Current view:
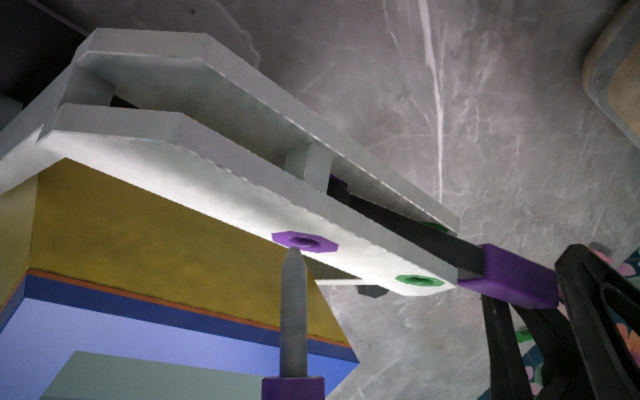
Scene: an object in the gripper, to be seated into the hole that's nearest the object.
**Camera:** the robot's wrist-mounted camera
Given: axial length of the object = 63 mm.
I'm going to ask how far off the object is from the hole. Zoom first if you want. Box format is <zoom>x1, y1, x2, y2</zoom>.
<zoom>170, 180, 360, 370</zoom>
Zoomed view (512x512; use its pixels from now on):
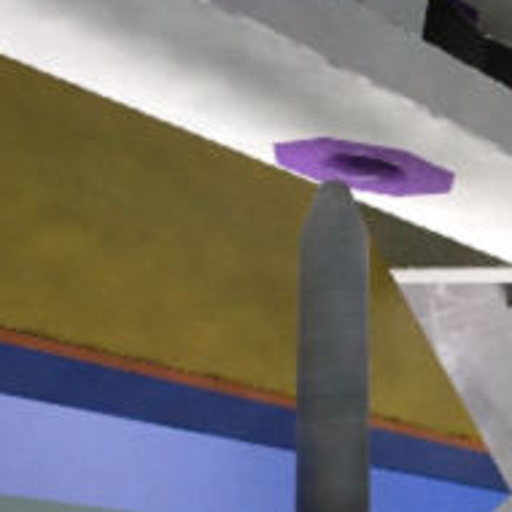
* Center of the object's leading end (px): x=333, y=181
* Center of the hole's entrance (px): x=363, y=168
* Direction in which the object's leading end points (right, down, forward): [-0.02, -0.95, 0.32]
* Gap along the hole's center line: 3.7 mm
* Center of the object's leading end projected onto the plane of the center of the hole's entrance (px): x=341, y=140
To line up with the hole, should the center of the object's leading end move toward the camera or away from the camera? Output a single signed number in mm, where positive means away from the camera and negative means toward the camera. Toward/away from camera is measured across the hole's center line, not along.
8.0
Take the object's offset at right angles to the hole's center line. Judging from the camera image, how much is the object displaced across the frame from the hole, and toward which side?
2.4 mm toward the left
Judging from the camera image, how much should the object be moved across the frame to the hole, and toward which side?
2.4 mm toward the right
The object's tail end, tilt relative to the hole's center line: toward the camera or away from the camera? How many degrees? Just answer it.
Away, 1 degree
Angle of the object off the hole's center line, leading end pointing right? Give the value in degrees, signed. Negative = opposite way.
-10
